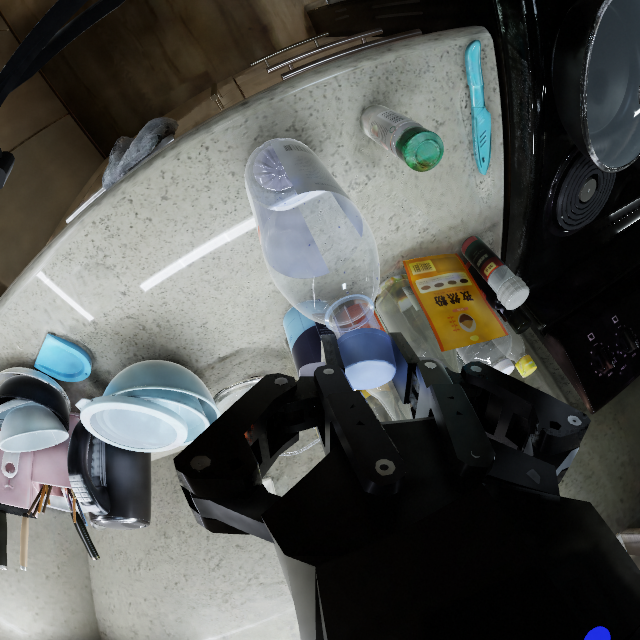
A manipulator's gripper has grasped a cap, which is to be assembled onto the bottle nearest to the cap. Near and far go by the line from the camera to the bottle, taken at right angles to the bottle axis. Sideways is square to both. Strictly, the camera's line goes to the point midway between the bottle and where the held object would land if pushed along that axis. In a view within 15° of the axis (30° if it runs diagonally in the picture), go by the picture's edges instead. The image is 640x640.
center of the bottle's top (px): (360,336)
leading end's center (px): (362,345)
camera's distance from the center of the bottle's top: 18.1 cm
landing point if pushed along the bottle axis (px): (356,331)

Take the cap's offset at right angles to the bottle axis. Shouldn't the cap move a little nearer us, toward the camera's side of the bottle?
No

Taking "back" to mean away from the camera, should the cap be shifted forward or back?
back

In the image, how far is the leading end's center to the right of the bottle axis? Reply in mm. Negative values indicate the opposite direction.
-1

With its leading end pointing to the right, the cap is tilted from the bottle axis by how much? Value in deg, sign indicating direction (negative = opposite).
12.4

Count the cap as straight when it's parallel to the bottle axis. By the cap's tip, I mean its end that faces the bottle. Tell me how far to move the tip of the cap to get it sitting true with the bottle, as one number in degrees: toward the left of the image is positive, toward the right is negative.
12.4°
